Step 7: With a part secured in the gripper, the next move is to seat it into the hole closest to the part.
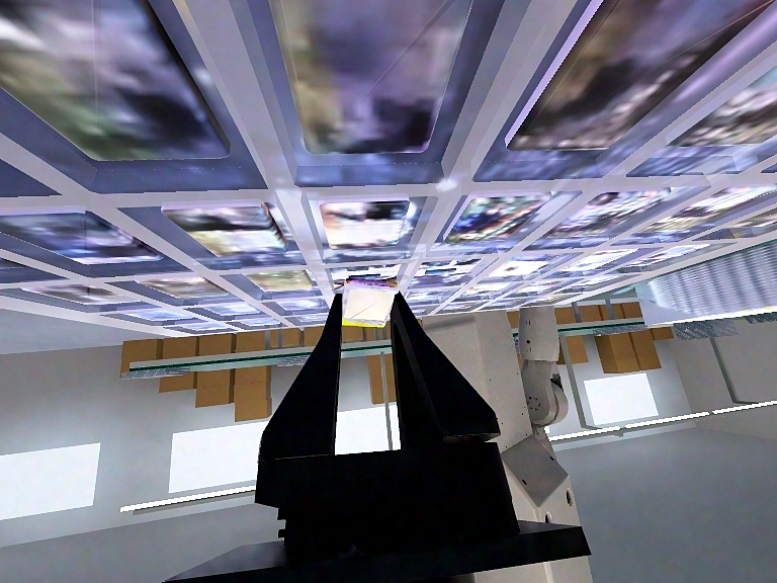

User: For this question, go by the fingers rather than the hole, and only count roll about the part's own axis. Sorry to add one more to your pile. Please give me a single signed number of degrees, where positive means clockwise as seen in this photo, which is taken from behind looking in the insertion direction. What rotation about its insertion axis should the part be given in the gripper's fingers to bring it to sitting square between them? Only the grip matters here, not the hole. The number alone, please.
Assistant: -6.6
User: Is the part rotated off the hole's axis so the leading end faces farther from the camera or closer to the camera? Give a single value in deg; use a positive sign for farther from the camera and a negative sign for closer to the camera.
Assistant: 27.9
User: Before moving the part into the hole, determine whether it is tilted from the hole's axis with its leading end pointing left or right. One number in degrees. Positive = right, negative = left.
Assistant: 0.1
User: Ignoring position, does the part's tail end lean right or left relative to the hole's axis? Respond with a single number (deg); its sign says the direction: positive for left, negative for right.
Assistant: 0.1
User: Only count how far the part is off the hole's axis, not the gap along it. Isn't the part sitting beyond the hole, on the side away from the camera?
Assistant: Yes
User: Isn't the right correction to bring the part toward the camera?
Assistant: Yes
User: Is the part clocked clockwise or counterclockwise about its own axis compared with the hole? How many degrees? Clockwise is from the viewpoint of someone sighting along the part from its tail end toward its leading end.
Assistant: clockwise, 11.6°
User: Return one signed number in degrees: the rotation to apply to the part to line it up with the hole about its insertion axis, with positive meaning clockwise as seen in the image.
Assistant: -11.6
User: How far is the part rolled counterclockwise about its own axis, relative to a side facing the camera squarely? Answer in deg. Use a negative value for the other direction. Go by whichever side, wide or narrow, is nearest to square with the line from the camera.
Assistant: -13.8
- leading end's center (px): (366, 300)
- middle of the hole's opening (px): (366, 281)
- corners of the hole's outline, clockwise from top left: (324, 268), (409, 263), (396, 290), (333, 294)
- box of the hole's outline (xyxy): [324, 263, 409, 294]
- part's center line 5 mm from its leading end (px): (366, 308)
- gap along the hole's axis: 8.6 mm
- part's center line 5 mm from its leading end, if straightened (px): (367, 310)
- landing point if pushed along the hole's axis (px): (365, 284)
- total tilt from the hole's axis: 27.9°
